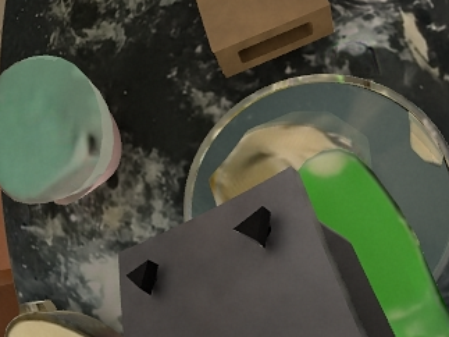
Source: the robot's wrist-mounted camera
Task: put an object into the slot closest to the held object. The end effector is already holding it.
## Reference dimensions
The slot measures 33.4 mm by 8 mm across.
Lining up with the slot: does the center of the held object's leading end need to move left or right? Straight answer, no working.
Right

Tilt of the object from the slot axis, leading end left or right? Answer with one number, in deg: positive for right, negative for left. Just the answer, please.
-1

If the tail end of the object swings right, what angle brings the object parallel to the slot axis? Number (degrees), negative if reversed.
-1

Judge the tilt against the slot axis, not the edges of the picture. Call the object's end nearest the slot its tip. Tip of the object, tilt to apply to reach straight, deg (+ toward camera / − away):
-9°

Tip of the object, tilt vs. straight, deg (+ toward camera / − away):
9°

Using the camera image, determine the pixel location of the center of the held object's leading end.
(318, 153)

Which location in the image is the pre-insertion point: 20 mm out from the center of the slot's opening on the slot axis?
(294, 76)

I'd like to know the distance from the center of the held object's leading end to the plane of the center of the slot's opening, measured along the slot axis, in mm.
54 mm

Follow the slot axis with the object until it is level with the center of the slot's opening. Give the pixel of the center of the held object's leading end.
(266, 47)
